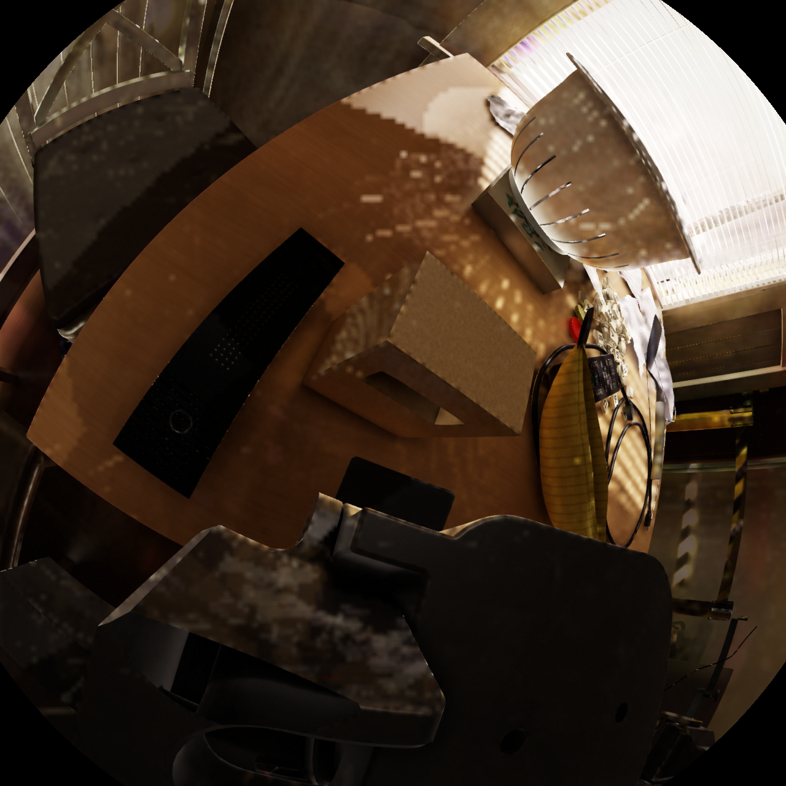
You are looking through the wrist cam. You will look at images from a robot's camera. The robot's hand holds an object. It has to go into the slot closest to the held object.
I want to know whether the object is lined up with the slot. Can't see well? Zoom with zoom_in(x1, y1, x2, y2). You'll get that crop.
zoom_in(270, 320, 510, 560)
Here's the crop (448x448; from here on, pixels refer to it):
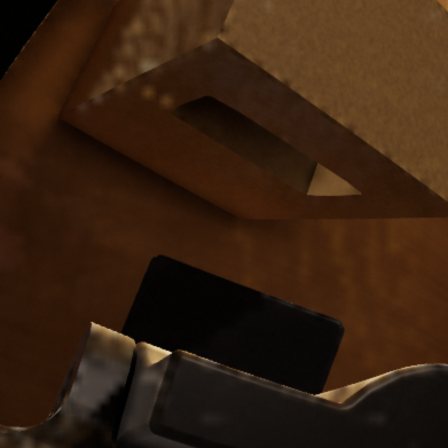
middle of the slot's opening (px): (267, 152)
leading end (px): (250, 290)
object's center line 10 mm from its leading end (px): (234, 332)
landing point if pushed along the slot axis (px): (297, 162)
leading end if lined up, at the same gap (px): (219, 279)
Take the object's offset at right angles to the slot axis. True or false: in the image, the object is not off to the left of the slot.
True
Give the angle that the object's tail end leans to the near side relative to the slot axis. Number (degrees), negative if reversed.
-3
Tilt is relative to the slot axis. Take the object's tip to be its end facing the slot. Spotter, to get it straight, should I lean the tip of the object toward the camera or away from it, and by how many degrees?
Away from the camera, 3°
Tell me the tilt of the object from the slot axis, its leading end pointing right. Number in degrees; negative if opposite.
+1
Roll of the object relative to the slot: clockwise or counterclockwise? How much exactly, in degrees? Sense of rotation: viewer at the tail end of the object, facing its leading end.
counterclockwise, 38 degrees
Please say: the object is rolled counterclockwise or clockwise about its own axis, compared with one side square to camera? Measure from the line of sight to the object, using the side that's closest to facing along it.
counterclockwise
